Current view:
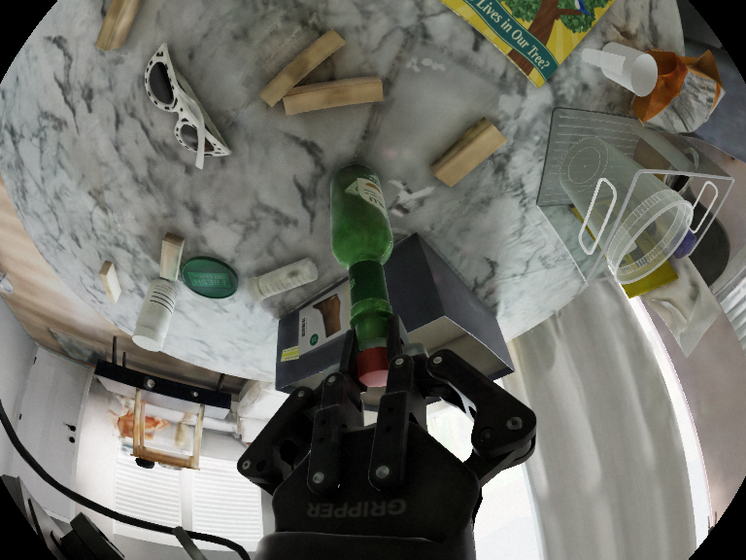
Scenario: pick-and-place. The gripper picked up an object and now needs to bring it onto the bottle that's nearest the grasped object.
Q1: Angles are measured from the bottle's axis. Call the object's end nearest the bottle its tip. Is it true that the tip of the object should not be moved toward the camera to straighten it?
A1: No

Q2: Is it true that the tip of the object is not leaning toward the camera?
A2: Yes

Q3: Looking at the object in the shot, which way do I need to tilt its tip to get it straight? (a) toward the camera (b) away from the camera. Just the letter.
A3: a
